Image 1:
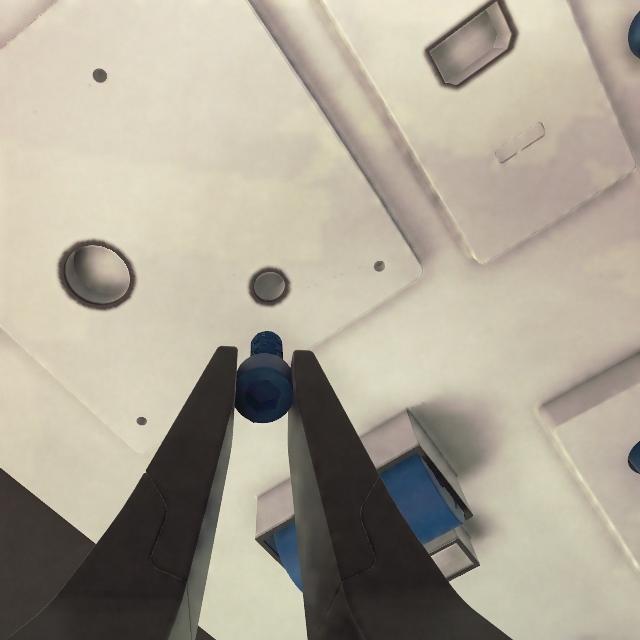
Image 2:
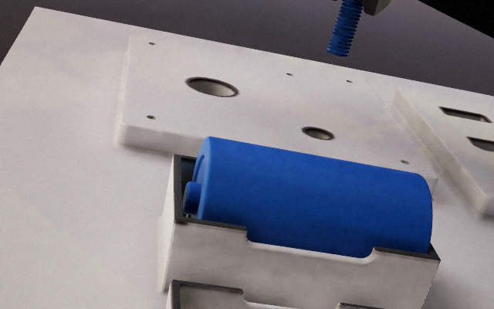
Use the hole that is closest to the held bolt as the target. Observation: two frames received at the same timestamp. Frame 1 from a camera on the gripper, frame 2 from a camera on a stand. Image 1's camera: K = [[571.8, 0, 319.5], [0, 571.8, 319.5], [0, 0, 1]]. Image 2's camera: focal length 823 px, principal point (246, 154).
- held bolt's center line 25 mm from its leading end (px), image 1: (264, 389)
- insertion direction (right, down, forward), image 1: [-0.06, -0.43, 0.90]
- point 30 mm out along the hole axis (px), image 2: (339, 55)
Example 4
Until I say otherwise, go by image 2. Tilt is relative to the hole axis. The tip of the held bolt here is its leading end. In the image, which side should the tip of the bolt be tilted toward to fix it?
Right
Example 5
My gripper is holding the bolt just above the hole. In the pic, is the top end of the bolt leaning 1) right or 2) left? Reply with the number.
1
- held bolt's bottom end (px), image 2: (336, 54)
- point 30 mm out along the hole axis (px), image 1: (267, 333)
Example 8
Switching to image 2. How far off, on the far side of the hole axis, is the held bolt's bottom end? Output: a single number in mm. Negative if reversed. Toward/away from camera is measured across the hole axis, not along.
-2.6
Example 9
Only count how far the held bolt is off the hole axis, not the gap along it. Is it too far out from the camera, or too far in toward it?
Too far in toward the camera, 2.6 mm.
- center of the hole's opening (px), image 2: (318, 133)
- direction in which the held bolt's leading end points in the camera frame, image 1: [-0.07, -0.32, 0.94]
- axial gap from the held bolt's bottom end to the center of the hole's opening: 30.7 mm
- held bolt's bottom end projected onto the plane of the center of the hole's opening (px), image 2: (314, 134)
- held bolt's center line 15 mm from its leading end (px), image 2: (350, 12)
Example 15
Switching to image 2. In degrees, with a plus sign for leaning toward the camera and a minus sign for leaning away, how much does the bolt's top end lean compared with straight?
-6°
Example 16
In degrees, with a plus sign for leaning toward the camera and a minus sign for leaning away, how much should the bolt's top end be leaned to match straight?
+6°
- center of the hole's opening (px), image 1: (269, 287)
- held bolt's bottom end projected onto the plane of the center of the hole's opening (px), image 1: (268, 296)
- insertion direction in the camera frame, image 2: [-0.22, 0.90, 0.37]
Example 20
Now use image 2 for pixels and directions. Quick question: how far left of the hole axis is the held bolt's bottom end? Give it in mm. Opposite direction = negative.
+1.2
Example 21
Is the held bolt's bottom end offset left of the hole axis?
yes
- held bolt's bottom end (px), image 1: (266, 345)
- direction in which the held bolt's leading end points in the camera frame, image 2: [-0.28, 0.92, 0.27]
